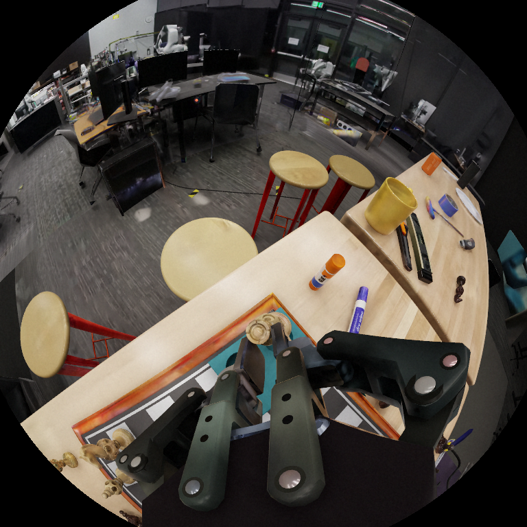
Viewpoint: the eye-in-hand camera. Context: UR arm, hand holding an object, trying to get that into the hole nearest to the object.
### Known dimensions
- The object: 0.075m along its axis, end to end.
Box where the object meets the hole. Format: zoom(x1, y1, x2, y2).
zoom(210, 260, 340, 390)
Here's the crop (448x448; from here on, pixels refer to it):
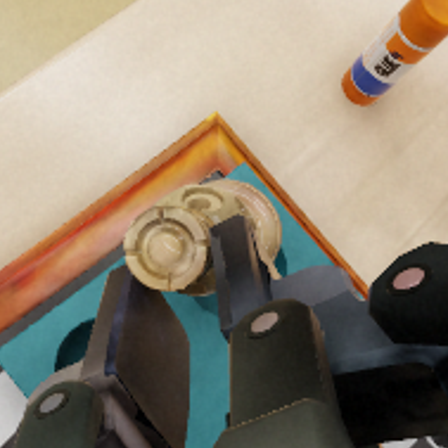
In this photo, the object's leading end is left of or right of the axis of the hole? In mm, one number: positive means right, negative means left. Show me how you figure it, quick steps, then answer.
Leading end at (227, 232), hole at (236, 267)
Gap along the axis ≈ 21.7 mm
Pushed straight in, it lands at (212, 244)
Its miss has a component of 23.6 px left
Scale that way ≈ 3.16 px/mm
Offset = 23.6 / 3.16 = 7.5 mm
Final answer: -7.5
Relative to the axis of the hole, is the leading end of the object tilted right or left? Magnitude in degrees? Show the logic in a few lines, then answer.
Leading end at (227, 232)
50 mm back along its center line: (191, 239)
If it were straight, that would be at (279, 191)
The difference has a component of 84.2 px left
At about 4.6 px/mm, that's 84.2 / 4.6 = 18.3 mm
Its tail end leans asin(18.3 / 50) = 21° that way, so its leading end points right
Final answer: Right, 21 degrees
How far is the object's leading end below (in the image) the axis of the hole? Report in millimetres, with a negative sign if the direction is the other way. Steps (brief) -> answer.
Leading end at (227, 232), hole at (236, 267)
Gap along the axis ≈ 21.7 mm
Pushed straight in, it lands at (212, 244)
Its miss has a component of 22.8 px up in the image
Scale that way ≈ 3.14 px/mm
Offset = 22.8 / 3.14 = 7.3 mm
Final answer: -7.3
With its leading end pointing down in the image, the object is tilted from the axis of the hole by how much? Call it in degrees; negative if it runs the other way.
-11
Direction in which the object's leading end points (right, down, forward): [0.21, 0.28, 0.94]
